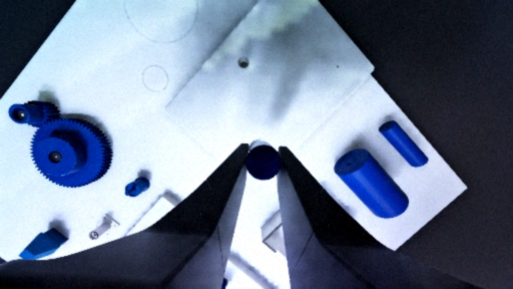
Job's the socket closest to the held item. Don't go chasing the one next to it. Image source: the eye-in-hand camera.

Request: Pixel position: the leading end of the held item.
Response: [261, 151]
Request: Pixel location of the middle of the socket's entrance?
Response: [258, 148]
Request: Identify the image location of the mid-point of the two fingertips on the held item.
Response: [260, 152]
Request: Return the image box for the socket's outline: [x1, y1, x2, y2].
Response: [248, 139, 267, 158]
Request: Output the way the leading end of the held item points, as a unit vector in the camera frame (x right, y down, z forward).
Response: [0.02, -0.05, 1.00]
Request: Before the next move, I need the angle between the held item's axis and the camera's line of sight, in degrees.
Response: 5.5°
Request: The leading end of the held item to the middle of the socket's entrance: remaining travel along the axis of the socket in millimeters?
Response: Hard to tell when looking along the axis: probably 13 to 30 mm. A look from the side would settle it.
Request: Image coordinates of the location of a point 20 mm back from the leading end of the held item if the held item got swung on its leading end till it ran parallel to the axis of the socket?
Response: [264, 158]
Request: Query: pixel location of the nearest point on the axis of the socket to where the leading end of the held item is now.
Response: [260, 155]
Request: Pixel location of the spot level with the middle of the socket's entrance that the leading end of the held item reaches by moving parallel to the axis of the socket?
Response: [259, 145]
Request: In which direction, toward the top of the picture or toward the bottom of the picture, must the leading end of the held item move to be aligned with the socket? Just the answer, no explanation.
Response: Down
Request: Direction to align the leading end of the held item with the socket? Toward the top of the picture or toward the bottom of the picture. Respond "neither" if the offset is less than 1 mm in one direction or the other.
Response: Down
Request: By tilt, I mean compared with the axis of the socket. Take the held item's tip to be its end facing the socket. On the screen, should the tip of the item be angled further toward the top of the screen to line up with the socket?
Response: Yes
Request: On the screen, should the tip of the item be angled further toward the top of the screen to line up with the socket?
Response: Yes
